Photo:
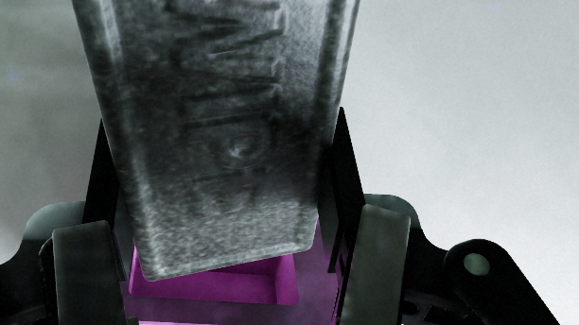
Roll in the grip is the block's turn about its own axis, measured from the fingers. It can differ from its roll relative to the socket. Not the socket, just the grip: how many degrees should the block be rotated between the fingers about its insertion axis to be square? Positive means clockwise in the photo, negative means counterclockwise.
11°
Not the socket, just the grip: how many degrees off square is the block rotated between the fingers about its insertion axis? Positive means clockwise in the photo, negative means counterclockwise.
-11°
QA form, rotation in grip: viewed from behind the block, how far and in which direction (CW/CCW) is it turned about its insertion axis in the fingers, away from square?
11° CCW
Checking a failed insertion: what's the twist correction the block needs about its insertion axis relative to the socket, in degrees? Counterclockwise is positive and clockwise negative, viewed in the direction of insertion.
-11°
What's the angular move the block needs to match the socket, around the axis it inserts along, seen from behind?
11 degrees clockwise
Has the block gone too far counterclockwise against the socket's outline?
Yes
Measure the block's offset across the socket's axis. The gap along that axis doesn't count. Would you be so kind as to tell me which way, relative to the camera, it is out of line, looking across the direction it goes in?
Away from the camera
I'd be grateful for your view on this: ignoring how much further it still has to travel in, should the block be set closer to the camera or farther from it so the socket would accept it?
closer
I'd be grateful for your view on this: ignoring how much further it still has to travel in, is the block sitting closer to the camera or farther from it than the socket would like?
farther
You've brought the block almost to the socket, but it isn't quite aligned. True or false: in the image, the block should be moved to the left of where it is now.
False
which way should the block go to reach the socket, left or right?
right
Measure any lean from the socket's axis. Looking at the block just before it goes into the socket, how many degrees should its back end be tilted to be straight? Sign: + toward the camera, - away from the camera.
-13°
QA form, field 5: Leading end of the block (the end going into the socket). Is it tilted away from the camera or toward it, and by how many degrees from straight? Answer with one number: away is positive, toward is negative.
13°
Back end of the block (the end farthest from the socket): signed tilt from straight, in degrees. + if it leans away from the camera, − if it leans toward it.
-13°
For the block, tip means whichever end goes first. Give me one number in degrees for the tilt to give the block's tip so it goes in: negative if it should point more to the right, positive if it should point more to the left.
+8°
